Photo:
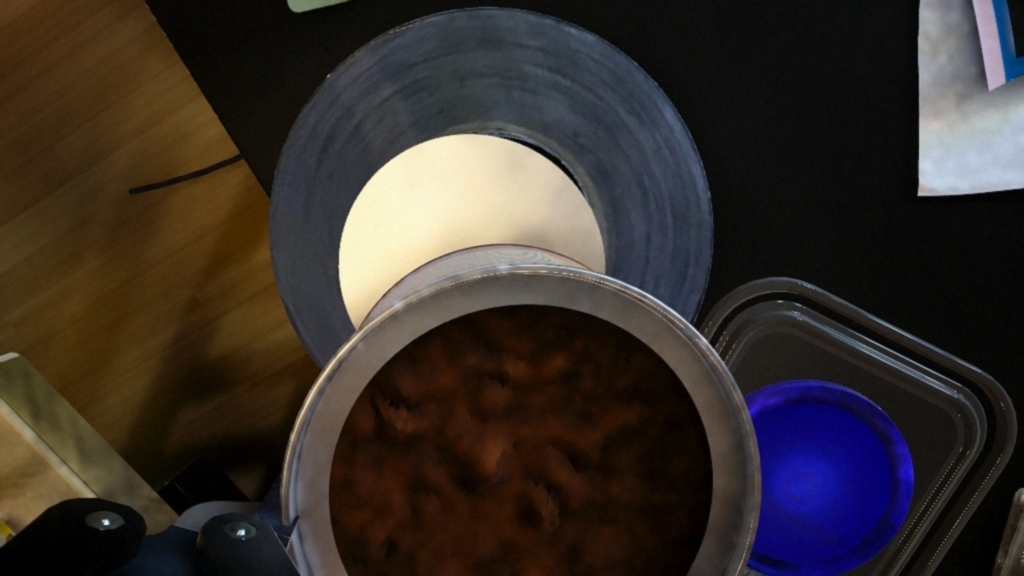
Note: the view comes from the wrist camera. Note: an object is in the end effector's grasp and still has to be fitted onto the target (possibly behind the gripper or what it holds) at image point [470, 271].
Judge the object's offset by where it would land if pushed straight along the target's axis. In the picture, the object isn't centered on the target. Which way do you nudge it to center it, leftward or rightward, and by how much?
Leftward, 9.1 mm
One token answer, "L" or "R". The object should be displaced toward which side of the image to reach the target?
L
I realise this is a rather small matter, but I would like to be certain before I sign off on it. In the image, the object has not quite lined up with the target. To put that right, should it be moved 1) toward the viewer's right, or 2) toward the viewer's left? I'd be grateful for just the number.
2
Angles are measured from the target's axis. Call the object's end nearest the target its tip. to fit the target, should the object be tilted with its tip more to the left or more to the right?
right
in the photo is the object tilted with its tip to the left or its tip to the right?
left
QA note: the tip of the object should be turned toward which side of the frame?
Right
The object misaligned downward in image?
Yes
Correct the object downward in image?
No
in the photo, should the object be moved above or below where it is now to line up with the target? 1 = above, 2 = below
1
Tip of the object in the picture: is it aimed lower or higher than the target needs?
lower
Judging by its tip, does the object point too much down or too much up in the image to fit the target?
down
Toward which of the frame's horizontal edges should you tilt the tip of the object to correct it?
Toward the top edge
